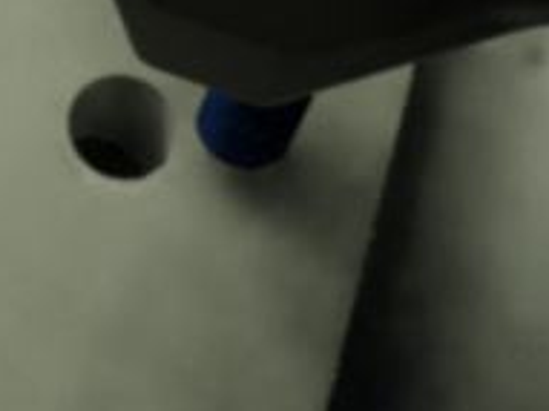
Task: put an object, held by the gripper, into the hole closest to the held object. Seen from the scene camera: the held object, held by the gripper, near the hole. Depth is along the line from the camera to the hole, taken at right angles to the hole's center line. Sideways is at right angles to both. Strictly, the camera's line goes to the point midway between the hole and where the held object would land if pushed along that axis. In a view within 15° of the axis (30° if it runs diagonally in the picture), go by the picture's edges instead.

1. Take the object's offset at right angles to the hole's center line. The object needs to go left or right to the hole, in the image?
Left
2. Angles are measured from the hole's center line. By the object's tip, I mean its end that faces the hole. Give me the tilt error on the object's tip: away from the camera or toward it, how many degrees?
Toward the camera, 7°
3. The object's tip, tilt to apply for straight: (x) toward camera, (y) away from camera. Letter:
y
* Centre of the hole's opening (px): [123, 127]
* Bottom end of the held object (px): [243, 127]
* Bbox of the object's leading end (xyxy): [195, 83, 291, 171]
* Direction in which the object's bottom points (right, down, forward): [-0.24, 0.38, 0.90]
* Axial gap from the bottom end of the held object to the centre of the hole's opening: 3 mm
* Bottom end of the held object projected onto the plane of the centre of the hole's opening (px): [237, 139]
